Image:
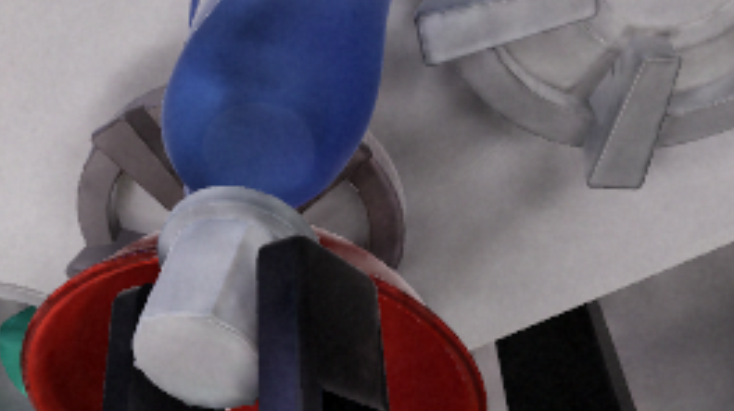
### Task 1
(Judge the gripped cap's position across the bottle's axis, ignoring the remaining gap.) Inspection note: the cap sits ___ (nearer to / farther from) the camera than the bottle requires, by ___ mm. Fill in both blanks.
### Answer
Nearer to, 5.1 mm
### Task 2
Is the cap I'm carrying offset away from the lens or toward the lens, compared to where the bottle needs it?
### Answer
It's offset toward the lens.
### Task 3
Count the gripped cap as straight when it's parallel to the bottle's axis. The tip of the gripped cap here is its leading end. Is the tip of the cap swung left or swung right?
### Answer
It's swung right.
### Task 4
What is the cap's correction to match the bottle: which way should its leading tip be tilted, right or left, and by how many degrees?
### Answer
Left, 7.7 degrees
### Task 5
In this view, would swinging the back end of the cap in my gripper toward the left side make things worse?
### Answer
Yes
